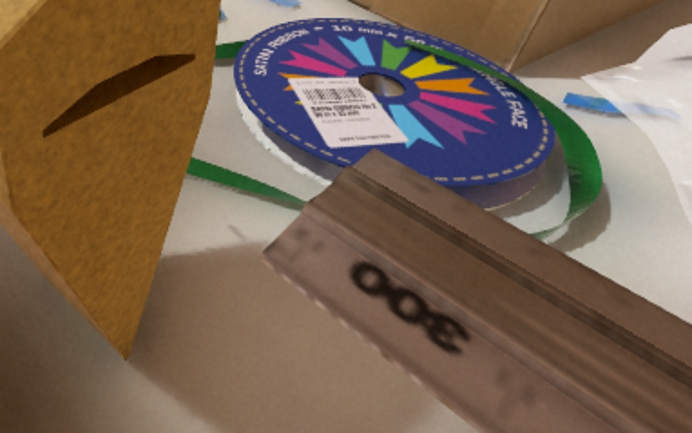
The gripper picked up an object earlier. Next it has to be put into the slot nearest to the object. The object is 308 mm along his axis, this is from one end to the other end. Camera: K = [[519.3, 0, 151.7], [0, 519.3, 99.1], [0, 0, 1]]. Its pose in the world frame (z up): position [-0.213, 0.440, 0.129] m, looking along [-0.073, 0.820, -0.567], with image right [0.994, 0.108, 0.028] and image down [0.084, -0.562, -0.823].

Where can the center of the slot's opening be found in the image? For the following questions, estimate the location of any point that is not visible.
[127, 82]
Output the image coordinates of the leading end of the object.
[324, 191]
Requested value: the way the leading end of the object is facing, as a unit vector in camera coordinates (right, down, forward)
[-0.70, -0.47, 0.55]
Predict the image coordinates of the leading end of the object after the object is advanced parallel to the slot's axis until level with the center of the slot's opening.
[166, 100]
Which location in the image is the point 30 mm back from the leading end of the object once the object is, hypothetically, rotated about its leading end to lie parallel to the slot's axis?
[563, 329]
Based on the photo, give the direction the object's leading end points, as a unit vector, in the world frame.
[-0.77, 0.63, 0.05]
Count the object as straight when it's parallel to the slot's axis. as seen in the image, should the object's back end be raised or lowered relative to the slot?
it should be raised.
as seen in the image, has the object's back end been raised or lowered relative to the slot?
it's been lowered.
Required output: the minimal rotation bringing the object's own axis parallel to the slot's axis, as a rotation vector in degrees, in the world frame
[-2, -2, 1]
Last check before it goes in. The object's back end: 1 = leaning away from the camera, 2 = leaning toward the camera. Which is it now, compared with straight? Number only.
1
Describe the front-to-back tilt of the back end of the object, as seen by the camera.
Leaning away from the camera
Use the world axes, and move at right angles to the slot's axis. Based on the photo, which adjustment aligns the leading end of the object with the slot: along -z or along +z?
+z
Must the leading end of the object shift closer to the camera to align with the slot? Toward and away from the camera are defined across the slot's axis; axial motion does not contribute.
Yes
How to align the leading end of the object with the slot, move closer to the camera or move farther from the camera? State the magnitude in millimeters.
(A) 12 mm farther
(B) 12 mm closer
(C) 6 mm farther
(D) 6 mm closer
B
